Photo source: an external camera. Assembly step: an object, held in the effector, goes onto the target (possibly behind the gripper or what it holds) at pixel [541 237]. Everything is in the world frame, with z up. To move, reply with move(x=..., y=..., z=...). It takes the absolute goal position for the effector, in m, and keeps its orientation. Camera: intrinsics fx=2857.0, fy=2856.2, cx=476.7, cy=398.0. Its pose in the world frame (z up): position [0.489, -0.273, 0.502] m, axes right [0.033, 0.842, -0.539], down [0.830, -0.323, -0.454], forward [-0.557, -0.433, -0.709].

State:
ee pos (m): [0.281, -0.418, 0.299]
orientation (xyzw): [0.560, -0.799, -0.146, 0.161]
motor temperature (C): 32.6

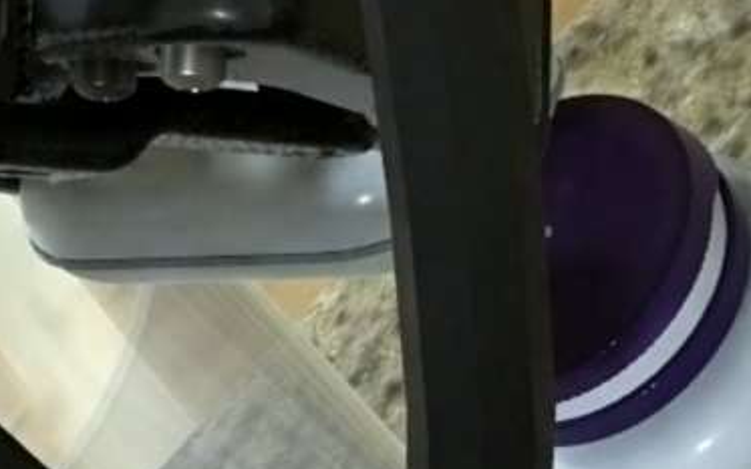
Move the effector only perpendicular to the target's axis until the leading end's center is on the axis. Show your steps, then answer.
Now at [0.281, -0.418, 0.299]
Move by [0.007, 0.022, 0.000]
x: 0.281 + 0.007 = 0.288
y: -0.418 + 0.022 = -0.396
z: 0.299 + 0.000 = 0.299
=> move(x=0.288, y=-0.396, z=0.299)
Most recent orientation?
[0.560, -0.799, -0.146, 0.161]
